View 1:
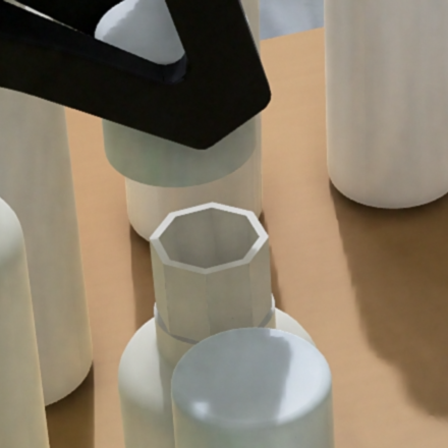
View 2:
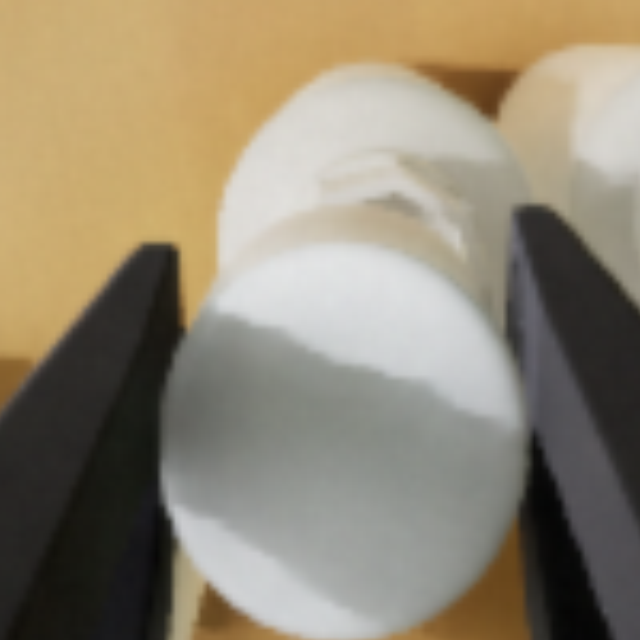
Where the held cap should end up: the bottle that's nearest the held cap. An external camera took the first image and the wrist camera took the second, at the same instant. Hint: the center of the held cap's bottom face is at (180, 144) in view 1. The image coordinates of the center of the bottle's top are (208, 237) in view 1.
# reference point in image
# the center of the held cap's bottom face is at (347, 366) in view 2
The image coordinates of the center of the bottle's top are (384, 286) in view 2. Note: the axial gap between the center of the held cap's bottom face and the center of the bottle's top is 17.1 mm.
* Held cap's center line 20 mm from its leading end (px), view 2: (344, 429)
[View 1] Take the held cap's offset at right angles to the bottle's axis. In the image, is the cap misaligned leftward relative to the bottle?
Yes
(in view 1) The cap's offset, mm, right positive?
-3.5 mm
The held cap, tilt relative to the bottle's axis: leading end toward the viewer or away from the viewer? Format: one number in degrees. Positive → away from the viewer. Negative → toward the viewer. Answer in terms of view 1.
0
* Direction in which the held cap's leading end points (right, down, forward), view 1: [0.09, 0.78, 0.62]
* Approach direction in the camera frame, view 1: [0.09, 0.78, 0.62]
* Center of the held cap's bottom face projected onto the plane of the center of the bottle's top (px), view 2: (348, 325)
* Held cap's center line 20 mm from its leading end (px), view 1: (172, 40)
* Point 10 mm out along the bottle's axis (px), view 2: (387, 306)
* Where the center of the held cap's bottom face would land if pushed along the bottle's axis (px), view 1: (187, 228)
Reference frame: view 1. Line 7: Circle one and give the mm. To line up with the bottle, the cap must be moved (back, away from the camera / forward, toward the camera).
Forward, toward the camera, 3.2 mm
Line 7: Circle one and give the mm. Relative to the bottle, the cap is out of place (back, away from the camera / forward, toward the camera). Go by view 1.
Back, away from the camera, 3.2 mm
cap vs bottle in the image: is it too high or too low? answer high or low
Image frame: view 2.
low
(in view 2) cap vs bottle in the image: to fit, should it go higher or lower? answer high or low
high
